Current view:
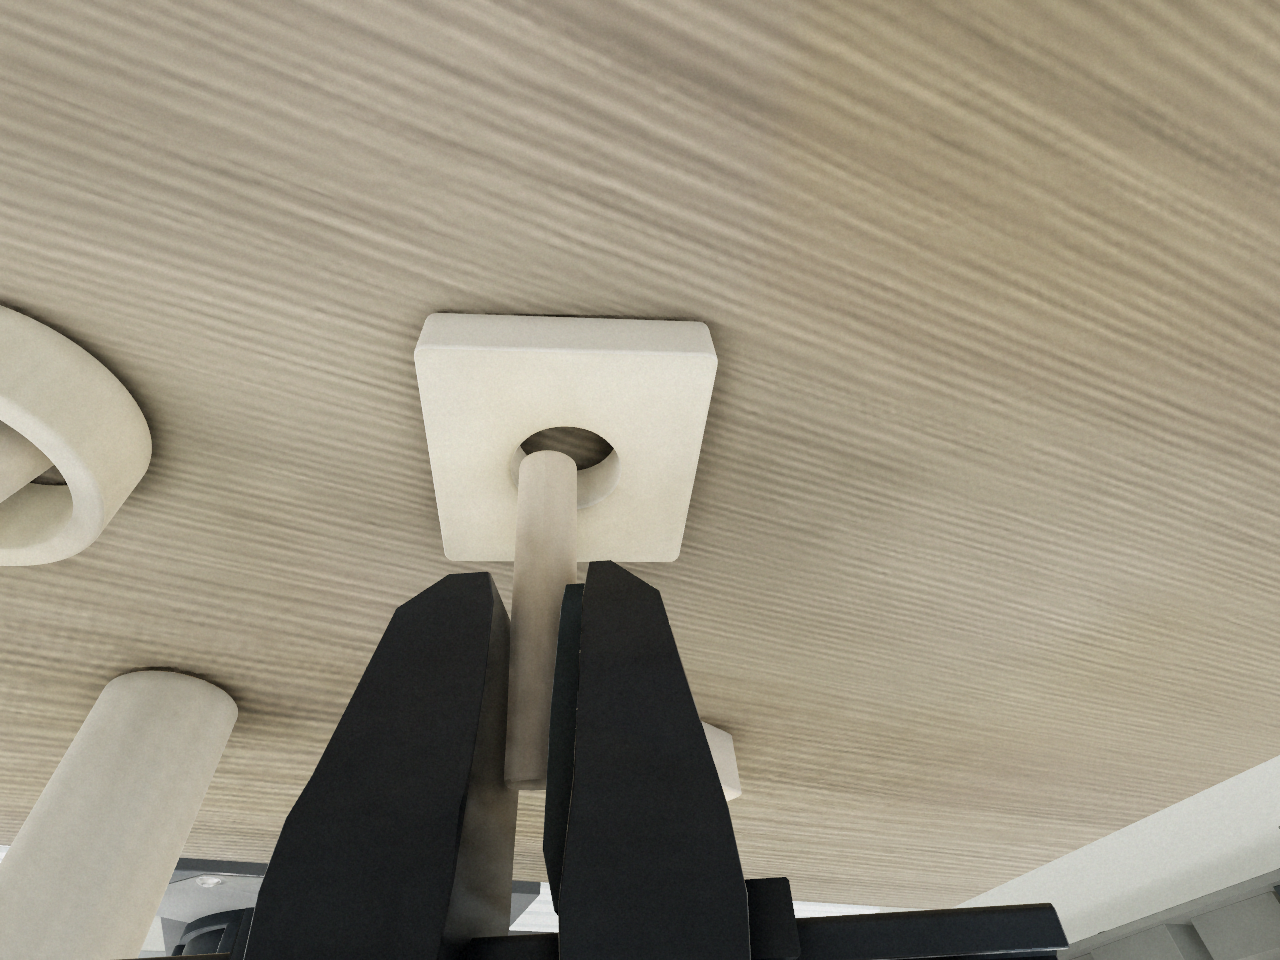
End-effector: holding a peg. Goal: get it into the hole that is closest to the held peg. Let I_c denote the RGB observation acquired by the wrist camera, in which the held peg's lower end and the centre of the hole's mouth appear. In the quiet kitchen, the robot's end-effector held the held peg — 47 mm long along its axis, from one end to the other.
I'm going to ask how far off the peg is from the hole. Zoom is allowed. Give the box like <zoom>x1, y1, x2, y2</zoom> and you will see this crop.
<zoom>420, 310, 750, 640</zoom>
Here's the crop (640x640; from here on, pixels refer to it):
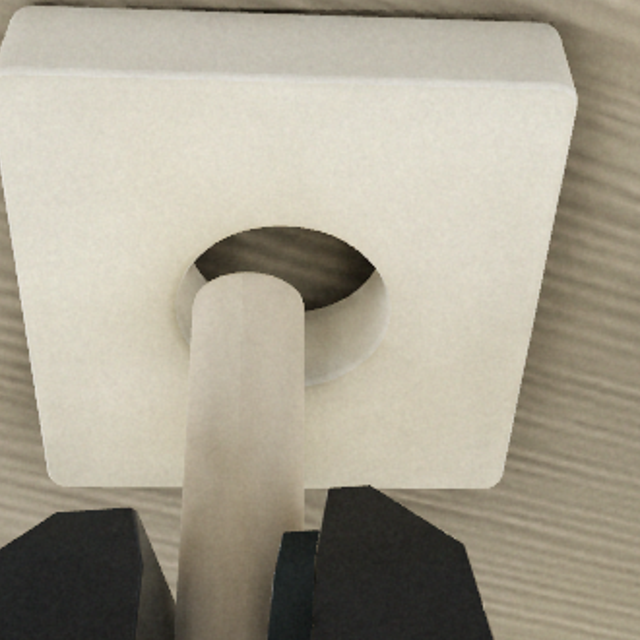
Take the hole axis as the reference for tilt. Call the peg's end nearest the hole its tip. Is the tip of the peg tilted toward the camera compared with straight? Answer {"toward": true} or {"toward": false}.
{"toward": true}
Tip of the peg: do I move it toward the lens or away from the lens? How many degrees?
Away from the lens, 15°
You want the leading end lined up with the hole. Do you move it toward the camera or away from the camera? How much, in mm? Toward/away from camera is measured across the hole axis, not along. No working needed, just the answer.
away, 3 mm
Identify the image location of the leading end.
(249, 299)
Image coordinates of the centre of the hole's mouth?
(284, 313)
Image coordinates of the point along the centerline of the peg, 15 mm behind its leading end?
(244, 464)
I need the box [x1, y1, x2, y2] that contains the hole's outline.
[177, 229, 388, 387]
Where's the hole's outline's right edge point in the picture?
(388, 318)
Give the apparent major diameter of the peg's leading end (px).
110 px
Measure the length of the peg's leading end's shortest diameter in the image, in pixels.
62 px
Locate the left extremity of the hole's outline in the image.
(177, 308)
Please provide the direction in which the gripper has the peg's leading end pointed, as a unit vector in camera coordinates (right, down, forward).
[-0.05, -0.84, 0.54]
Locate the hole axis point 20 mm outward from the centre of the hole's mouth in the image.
(278, 494)
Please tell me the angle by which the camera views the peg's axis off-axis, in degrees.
56°
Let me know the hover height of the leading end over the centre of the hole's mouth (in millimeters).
2 mm
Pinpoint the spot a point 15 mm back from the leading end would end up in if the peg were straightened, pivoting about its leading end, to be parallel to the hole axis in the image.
(241, 434)
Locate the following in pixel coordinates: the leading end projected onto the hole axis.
(283, 326)
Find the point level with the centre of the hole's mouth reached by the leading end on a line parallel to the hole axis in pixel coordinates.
(249, 286)
